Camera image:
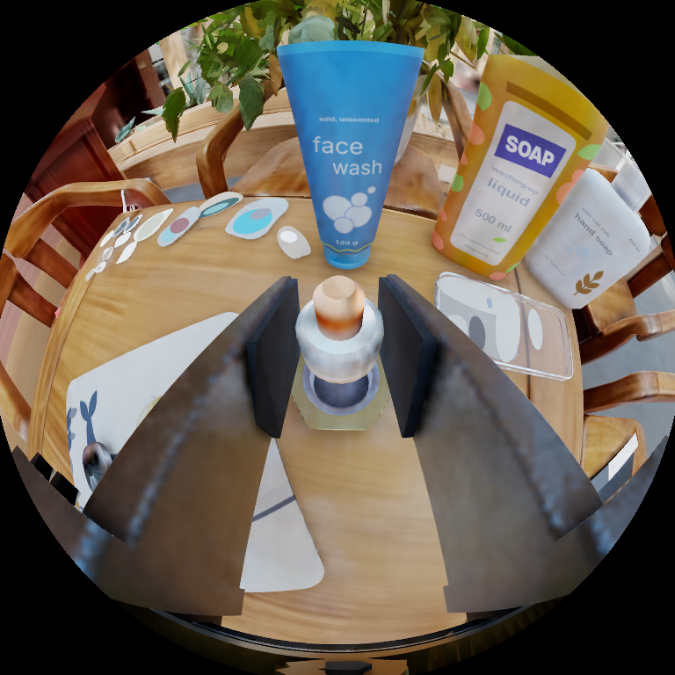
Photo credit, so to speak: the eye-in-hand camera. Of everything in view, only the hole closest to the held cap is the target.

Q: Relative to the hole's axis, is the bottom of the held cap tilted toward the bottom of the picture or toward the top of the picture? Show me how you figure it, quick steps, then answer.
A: Bottom at (340, 347)
30 mm back along its center line: (339, 300)
If it were straight, that would be at (339, 313)
The difference has a component of 13.3 px toward the top of the picture
At about 2.94 px/mm, that's 13.3 / 2.94 = 4.5 mm
Its top leans asin(4.5 / 30) = 9° that way, so its bottom points toward the bottom of the picture
Answer: down
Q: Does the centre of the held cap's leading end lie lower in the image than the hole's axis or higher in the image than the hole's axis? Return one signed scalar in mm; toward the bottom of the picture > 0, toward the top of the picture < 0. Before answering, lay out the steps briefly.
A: Bottom at (340, 347), hole at (341, 376)
Gap along the axis ≈ 31.2 mm
Pushed straight in, it lands at (341, 367)
Its miss has a component of 9.6 px toward the top of the picture
Scale that way ≈ 1.84 px/mm
Offset = 9.6 / 1.84 = 5.2 mm
Answer: -5.2
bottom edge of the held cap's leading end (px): (340, 383)
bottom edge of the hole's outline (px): (341, 408)
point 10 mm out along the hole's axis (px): (340, 372)
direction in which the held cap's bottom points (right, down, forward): [0.03, 0.51, 0.86]
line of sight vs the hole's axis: 12 degrees
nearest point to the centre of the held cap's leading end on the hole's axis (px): (340, 360)
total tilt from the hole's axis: 9 degrees
